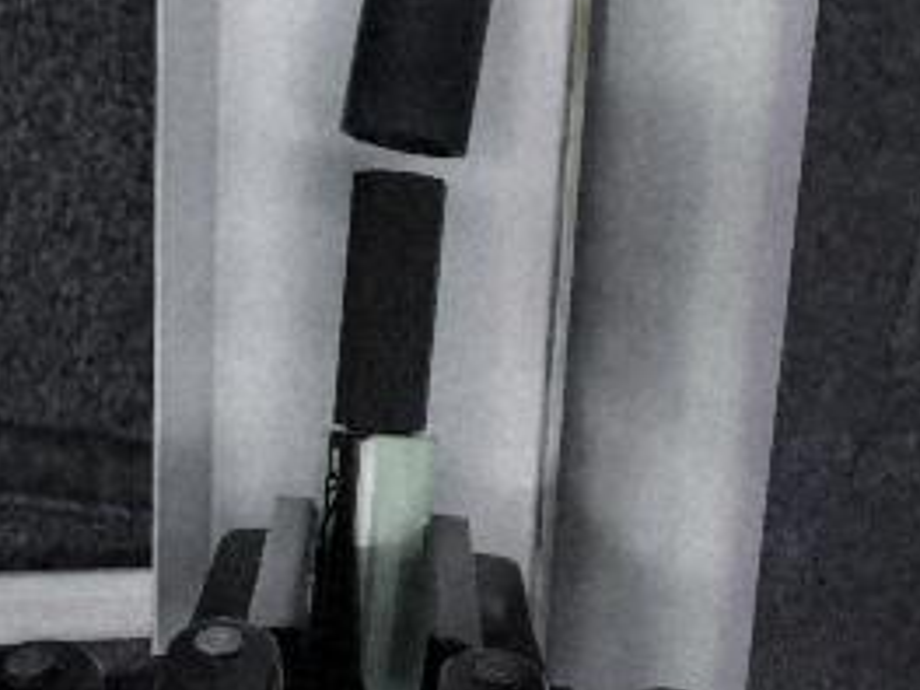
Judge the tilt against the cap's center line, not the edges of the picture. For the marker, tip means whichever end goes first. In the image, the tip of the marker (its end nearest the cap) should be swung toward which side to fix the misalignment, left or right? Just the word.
right
